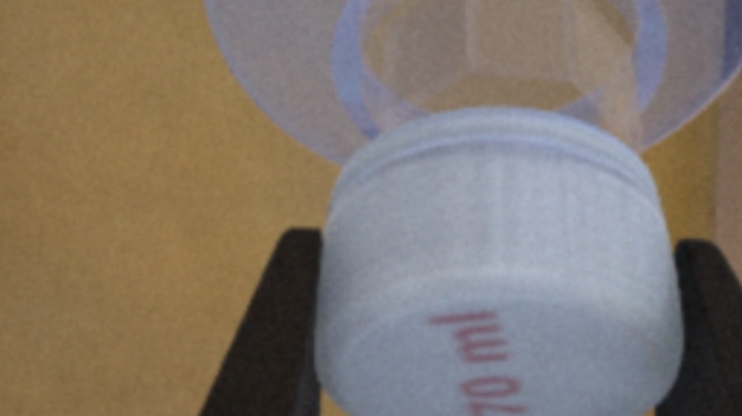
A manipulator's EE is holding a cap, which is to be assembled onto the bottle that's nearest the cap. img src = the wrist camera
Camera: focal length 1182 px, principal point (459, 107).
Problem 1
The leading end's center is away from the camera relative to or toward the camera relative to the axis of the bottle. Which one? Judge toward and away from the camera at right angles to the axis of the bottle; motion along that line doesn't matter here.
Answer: away
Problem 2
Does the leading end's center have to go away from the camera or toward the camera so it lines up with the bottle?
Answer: toward
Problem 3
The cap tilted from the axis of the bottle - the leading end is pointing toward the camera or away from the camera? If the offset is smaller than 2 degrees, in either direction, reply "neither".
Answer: toward
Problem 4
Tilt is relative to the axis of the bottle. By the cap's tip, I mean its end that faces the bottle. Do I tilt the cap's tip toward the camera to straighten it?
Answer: No.
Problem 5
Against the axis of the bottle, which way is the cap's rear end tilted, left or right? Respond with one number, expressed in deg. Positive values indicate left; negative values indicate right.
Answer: 0
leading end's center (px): (493, 209)
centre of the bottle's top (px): (504, 167)
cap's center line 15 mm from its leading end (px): (496, 344)
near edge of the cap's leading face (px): (490, 102)
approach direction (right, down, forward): [0.00, -0.65, 0.76]
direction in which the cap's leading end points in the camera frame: [0.00, -0.76, 0.65]
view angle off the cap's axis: 54 degrees
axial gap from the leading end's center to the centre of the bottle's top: 3.6 mm
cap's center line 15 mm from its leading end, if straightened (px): (496, 331)
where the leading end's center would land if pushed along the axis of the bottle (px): (493, 183)
